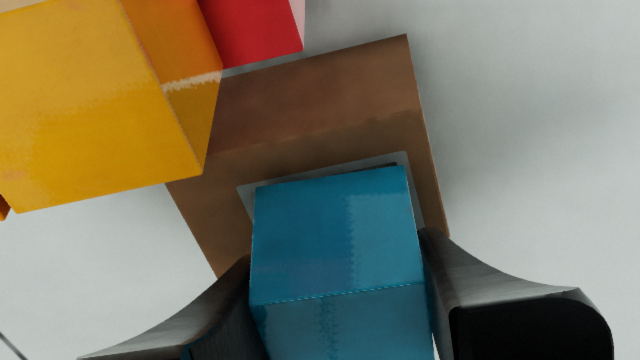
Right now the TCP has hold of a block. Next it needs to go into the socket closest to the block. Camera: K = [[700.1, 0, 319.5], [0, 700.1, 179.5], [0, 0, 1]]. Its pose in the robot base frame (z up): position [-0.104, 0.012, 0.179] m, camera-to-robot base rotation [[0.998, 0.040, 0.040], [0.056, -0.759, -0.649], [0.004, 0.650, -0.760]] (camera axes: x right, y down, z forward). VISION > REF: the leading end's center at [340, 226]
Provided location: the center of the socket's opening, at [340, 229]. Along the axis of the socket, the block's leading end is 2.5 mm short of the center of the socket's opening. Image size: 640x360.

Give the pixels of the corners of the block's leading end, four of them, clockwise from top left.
[254, 186], [404, 163], [416, 263], [285, 281]
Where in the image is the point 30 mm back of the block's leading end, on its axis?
[346, 314]
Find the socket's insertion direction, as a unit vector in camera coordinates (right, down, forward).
[0.00, -0.65, 0.76]
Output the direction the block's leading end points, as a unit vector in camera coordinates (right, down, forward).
[-0.03, -0.66, 0.75]
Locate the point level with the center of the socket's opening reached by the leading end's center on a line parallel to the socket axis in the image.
[340, 220]
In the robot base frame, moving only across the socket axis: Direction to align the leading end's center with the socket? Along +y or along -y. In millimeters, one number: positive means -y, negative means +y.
3.5
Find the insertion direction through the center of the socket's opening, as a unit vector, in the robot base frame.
[0.00, 0.00, -1.00]
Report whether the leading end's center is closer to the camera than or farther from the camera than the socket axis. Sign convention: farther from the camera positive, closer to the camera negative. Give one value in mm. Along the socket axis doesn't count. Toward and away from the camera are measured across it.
-3.5
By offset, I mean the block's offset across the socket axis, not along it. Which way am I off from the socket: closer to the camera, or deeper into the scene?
Closer to the camera.
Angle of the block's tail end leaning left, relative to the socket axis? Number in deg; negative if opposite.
-1
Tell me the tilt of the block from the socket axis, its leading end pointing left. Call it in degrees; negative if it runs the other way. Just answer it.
1
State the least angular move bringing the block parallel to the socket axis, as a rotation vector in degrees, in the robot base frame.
[-1, -2, 0]
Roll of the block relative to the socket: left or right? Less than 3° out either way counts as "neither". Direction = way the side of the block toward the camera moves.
right
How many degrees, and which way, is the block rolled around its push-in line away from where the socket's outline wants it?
5° clockwise.
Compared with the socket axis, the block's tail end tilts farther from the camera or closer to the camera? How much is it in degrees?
farther, 1°
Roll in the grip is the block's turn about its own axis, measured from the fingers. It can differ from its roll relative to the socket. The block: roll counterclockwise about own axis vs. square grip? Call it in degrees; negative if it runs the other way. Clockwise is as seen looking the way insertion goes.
0
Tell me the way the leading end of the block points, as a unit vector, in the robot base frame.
[-0.03, 0.02, -1.00]
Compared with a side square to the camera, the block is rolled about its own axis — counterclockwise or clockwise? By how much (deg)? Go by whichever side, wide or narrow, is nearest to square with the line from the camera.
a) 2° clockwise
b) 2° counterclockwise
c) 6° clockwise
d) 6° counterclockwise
d
